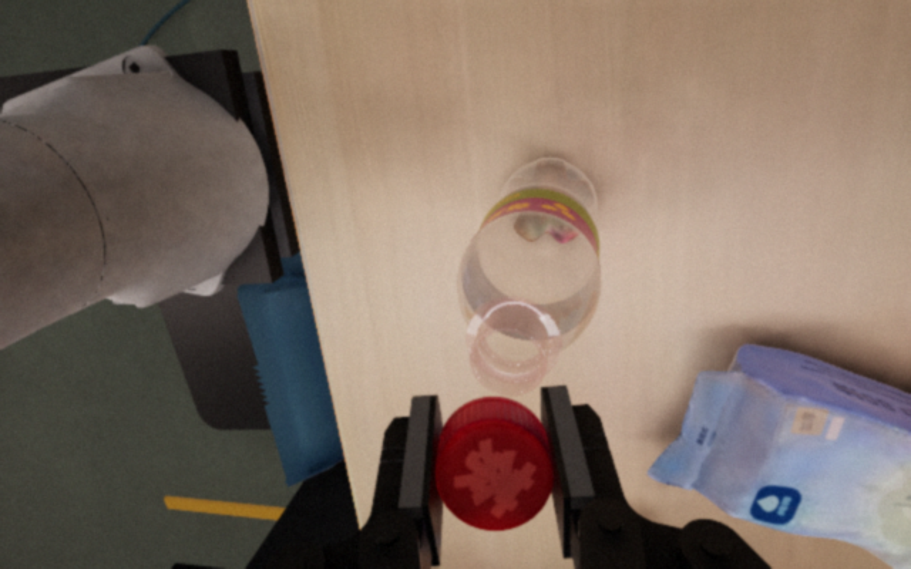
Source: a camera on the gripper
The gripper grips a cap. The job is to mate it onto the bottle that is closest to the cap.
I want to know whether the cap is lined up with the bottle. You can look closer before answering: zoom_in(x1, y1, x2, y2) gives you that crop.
zoom_in(380, 269, 680, 569)
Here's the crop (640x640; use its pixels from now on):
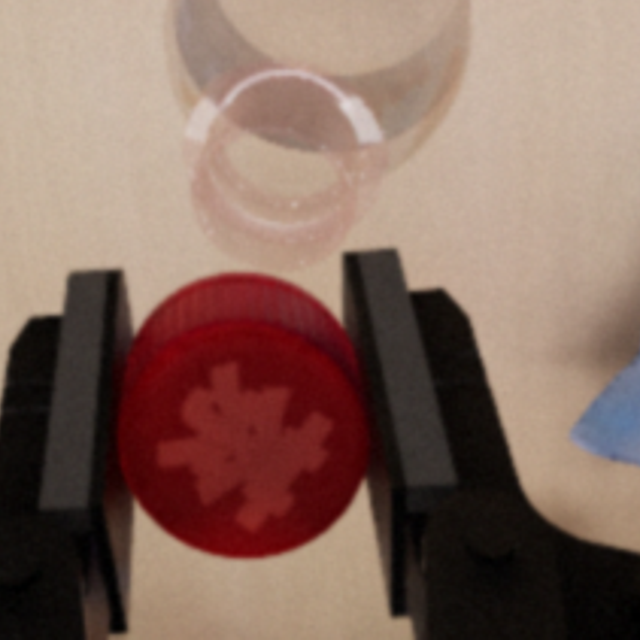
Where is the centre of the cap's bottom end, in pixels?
(241, 384)
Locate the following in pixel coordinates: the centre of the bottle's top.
(271, 200)
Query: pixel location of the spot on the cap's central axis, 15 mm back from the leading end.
(244, 439)
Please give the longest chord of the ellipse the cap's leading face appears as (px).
234 px
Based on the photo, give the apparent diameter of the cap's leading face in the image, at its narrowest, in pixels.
222 px
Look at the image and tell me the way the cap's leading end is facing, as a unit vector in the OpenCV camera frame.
[0.05, -0.13, 0.99]
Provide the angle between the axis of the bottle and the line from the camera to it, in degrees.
29°
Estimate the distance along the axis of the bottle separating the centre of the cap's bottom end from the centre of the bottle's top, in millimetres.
35.0 mm
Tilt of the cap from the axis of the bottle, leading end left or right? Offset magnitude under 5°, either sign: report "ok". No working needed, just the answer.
left
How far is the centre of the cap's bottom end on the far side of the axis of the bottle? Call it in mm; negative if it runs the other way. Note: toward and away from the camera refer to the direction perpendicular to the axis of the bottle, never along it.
+6.9
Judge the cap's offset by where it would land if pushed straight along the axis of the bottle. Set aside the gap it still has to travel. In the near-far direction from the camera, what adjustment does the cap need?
Move it nearer the camera.
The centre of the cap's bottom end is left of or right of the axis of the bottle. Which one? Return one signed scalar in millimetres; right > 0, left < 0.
+1.8
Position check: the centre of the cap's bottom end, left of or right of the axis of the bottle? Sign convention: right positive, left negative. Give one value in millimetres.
+1.8
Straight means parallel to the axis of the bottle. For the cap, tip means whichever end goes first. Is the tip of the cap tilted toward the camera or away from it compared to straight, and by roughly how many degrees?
Away from the camera, 15°
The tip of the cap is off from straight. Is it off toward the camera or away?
away
